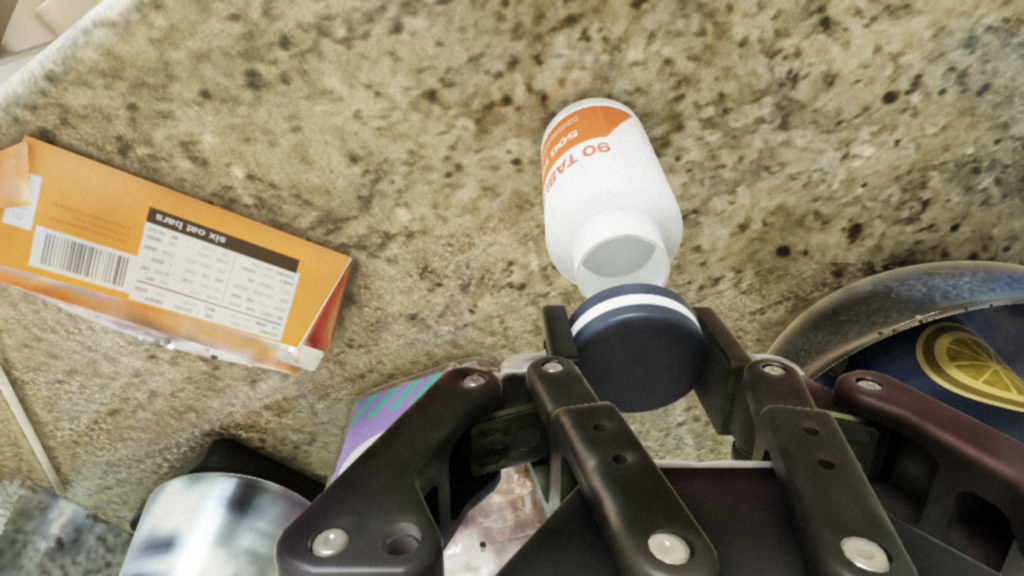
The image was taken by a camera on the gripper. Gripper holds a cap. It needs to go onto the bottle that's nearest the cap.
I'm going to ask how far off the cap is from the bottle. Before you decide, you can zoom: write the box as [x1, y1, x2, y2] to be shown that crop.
[540, 210, 750, 420]
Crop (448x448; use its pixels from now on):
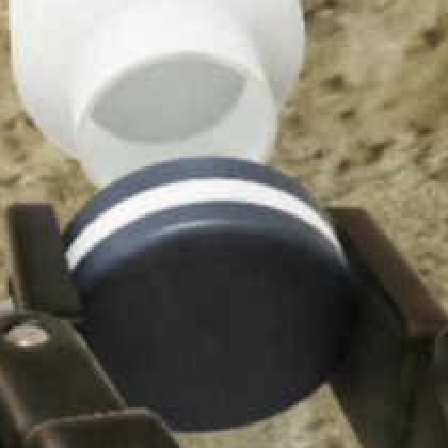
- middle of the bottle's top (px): (176, 135)
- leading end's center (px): (191, 266)
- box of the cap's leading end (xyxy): [51, 153, 334, 363]
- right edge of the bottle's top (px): (277, 113)
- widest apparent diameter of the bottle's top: 201 px
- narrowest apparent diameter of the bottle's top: 155 px
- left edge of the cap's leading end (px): (54, 294)
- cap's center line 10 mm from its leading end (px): (202, 315)
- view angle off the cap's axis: 43°
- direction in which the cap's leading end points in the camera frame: [0.02, -0.60, 0.80]
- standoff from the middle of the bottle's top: 26.8 mm
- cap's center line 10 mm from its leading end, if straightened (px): (202, 316)
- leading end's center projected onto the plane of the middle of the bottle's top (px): (165, 152)

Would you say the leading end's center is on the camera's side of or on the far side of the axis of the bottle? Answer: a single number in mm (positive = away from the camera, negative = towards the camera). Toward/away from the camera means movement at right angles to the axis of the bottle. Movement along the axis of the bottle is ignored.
2.7

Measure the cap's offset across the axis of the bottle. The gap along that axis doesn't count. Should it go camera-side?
Yes.

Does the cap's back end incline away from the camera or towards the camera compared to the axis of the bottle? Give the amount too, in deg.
1° towards
